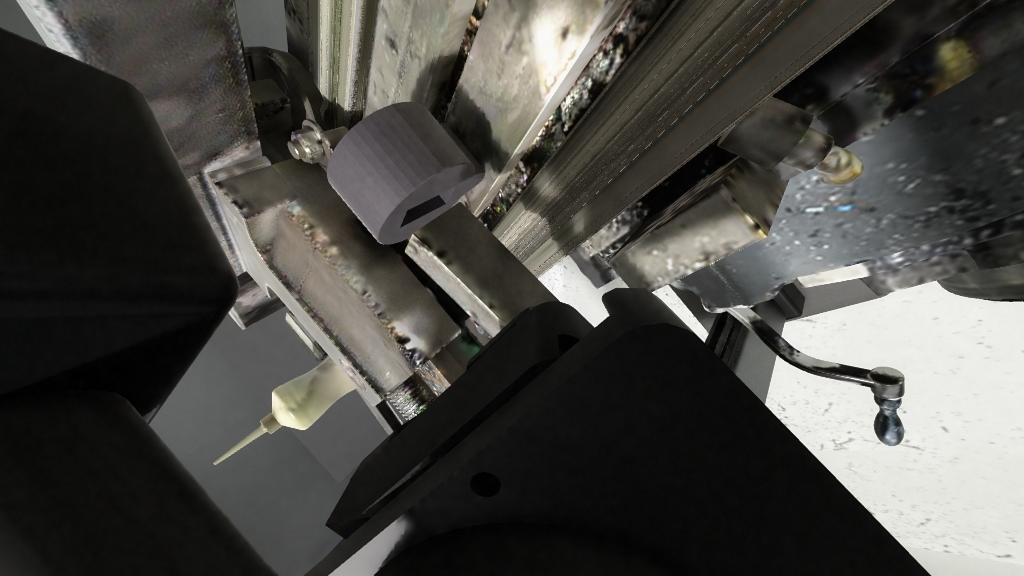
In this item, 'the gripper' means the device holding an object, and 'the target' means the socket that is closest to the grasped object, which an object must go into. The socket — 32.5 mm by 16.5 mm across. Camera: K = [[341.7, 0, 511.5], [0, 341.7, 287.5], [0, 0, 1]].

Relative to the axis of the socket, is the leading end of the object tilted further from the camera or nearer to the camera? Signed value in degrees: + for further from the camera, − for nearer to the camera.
-0.6

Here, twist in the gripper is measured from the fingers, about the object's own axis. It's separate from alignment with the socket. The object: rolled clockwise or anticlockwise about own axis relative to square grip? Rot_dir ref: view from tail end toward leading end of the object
anticlockwise

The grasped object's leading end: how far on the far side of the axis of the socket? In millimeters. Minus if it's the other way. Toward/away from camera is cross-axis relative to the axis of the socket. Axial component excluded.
-24.9

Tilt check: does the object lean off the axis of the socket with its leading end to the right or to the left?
left
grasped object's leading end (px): (432, 225)
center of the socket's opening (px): (428, 206)
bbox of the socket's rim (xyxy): [399, 185, 456, 228]
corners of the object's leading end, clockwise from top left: (411, 233), (460, 200), (450, 219), (403, 251)
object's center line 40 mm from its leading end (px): (497, 289)
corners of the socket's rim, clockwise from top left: (407, 210), (456, 185), (446, 203), (399, 228)
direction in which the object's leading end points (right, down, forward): [-0.71, -0.70, -0.04]
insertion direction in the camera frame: [-0.64, -0.77, -0.03]
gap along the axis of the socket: 15.2 mm
